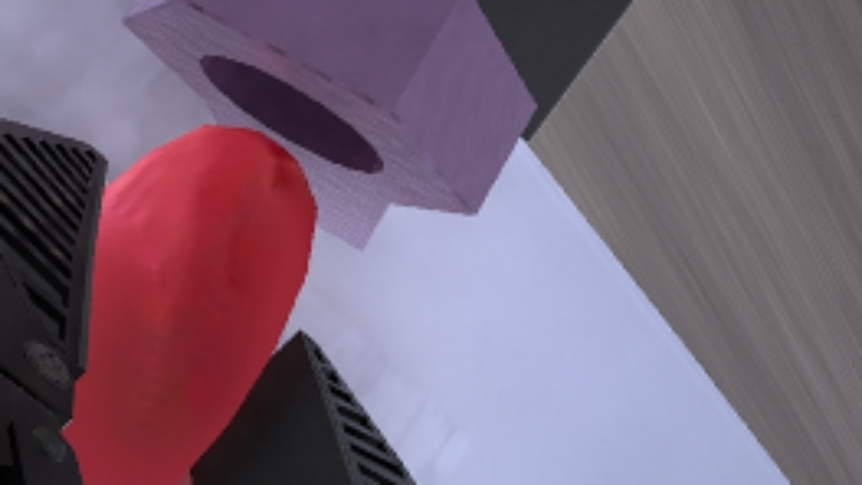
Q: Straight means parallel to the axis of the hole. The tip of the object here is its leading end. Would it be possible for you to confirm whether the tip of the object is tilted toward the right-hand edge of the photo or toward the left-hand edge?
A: It is tilted toward the right-hand edge.
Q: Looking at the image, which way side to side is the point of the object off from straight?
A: Right
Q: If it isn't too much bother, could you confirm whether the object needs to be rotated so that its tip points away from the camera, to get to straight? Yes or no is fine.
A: No
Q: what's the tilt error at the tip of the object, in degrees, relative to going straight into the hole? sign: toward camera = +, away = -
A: -3°
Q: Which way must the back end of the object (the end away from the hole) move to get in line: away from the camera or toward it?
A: Away from the camera
